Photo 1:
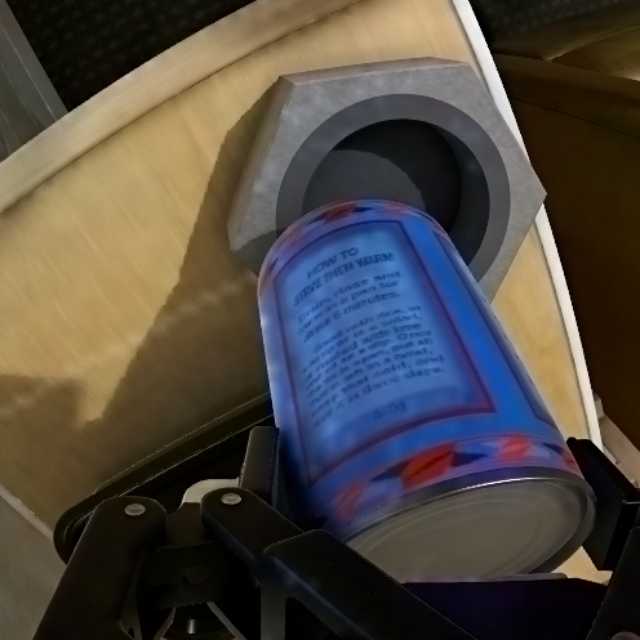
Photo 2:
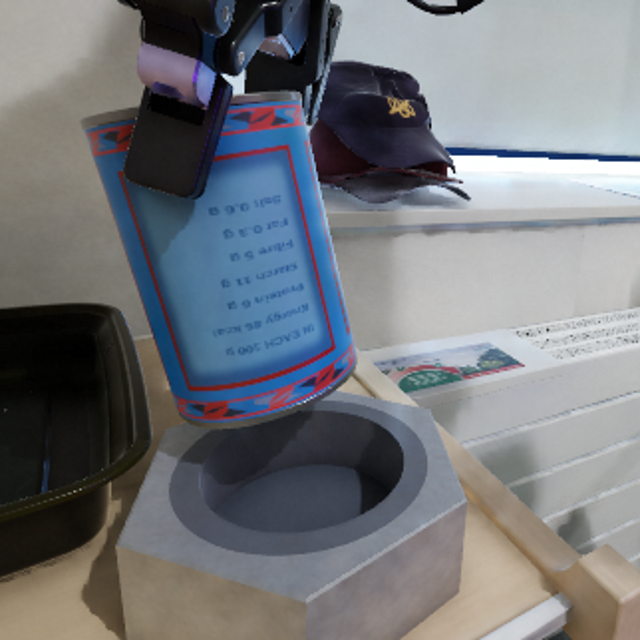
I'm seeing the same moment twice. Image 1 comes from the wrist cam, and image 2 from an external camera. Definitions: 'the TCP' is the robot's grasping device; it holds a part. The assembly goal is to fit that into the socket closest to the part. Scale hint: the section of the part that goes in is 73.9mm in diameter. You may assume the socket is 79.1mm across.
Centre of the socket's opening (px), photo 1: (399, 216)
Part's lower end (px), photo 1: (358, 284)
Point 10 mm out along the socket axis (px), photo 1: (407, 224)
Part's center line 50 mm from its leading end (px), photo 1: (393, 383)
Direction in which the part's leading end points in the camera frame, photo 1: [-0.17, -0.69, 0.70]
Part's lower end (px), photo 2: (272, 380)
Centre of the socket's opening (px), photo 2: (306, 461)
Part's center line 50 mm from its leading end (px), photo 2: (241, 269)
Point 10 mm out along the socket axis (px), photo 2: (306, 439)
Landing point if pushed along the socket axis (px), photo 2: (273, 431)
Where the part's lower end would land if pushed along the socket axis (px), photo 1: (343, 260)
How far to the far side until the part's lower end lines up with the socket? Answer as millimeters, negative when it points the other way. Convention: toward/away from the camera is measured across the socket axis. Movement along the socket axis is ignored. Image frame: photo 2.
-25.0
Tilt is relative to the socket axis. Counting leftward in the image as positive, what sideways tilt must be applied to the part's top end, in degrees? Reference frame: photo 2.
-12°
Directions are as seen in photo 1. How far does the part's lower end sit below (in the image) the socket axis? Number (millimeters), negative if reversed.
17.2
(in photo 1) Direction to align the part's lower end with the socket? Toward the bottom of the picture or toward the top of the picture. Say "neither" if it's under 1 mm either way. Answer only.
Up
